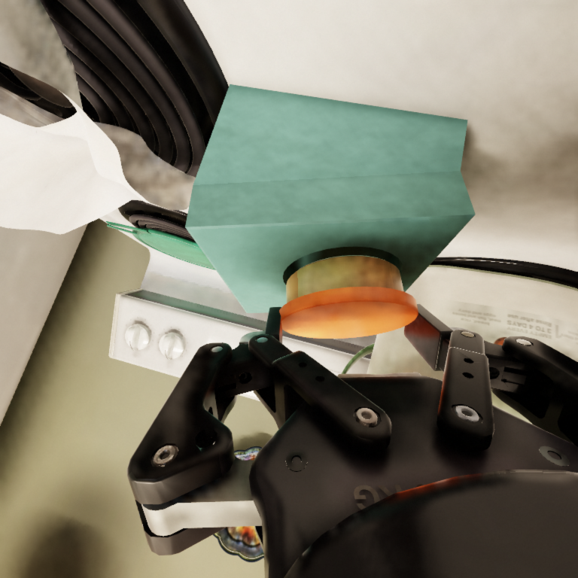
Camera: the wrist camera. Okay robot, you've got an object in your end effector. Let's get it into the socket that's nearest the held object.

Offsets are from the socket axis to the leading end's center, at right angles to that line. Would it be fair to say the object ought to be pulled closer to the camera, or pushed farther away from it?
pulled
